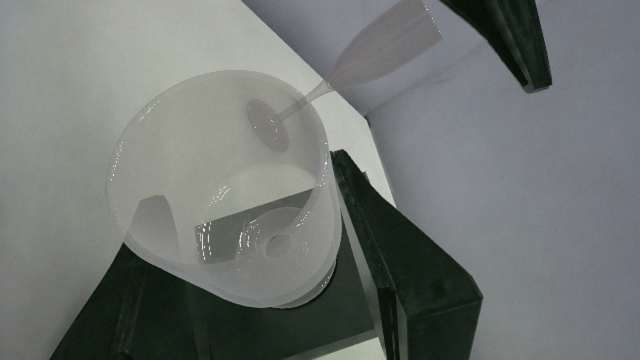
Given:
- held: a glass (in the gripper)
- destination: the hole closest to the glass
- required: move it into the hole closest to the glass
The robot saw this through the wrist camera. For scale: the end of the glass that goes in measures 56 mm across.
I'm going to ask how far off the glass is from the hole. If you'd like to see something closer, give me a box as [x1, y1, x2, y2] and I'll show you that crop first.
[100, 20, 440, 360]
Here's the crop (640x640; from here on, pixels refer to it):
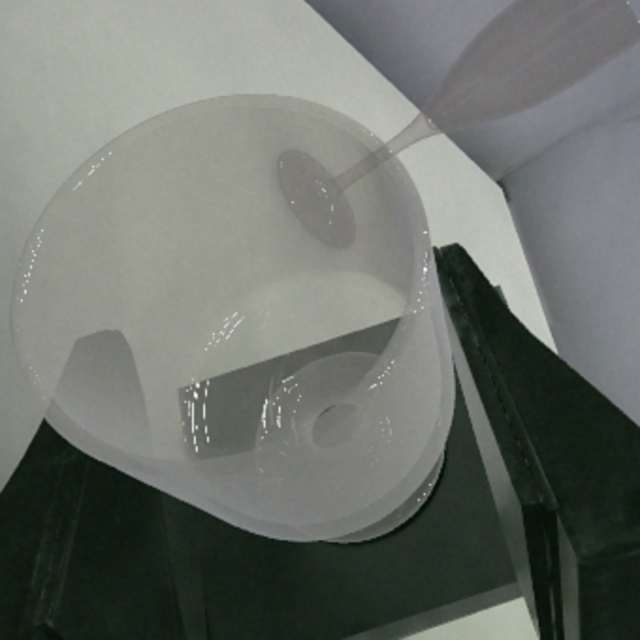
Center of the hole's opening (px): [356, 452]
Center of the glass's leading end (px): [350, 444]
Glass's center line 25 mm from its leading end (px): [332, 420]
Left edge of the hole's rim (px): [268, 456]
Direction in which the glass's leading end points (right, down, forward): [0.11, 0.43, 0.90]
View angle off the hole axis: 21°
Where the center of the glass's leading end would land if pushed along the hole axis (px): [362, 461]
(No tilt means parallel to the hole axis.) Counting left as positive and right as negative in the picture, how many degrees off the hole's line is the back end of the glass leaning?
-2°
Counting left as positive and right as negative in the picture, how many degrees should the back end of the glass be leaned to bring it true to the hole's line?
2°
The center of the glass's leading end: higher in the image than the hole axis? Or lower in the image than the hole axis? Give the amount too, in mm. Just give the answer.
3 mm lower
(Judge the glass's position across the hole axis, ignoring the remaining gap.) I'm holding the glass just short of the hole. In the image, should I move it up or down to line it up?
up
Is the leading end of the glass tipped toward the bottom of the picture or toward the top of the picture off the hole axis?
Up
